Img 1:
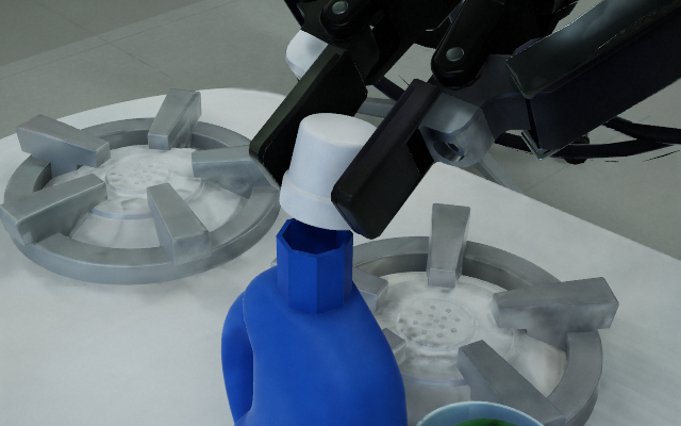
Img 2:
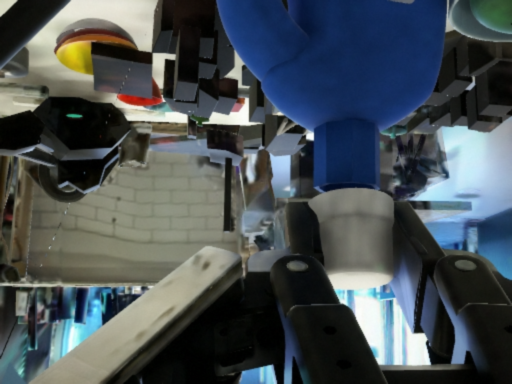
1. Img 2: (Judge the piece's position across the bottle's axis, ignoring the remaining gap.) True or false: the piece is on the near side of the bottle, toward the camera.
True
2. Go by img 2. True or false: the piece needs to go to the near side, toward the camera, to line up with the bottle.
False
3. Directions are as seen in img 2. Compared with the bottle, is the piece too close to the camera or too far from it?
Too close
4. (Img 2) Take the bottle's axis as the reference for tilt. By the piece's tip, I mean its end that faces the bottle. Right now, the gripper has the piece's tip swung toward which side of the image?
Left
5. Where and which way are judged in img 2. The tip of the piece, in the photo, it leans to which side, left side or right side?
left
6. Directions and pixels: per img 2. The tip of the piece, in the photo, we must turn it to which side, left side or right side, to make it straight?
right
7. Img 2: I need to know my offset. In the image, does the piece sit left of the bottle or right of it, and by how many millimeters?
Right of it, 0.7 mm
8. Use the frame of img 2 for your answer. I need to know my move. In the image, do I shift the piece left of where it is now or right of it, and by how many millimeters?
Left of it, 0.7 mm
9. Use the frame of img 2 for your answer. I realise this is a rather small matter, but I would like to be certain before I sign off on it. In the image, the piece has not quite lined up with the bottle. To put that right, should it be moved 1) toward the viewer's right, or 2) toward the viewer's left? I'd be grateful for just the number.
2
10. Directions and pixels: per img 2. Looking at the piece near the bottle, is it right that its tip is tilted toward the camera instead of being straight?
No
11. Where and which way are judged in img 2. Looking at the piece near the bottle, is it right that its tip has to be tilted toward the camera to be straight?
Yes
